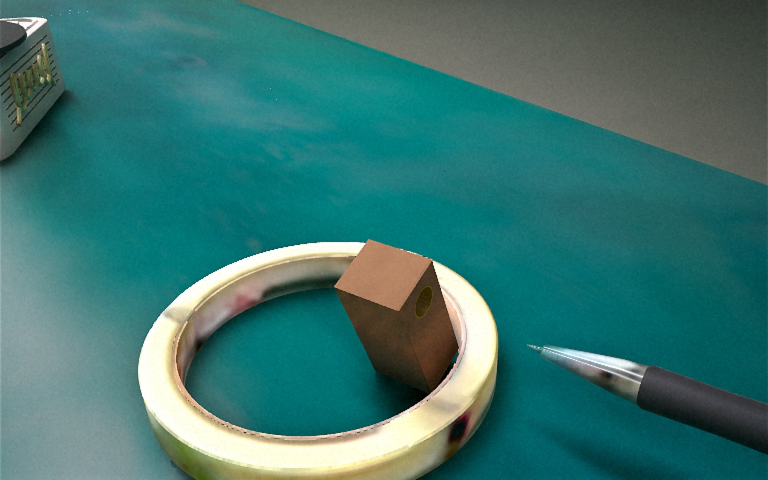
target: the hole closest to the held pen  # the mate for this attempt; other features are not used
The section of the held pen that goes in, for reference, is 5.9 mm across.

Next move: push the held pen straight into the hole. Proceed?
No. Shift the held pen 1.2 mm toward the top of the picture and 8.7 mm toward the viewer. Then guide it straight in.
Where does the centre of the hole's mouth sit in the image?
[423, 302]
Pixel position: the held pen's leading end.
[527, 345]
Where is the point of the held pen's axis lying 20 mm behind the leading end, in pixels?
[614, 375]
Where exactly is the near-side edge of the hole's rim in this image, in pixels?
[417, 299]
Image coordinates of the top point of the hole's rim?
[429, 287]
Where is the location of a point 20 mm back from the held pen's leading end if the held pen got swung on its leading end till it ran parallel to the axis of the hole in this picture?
[614, 376]
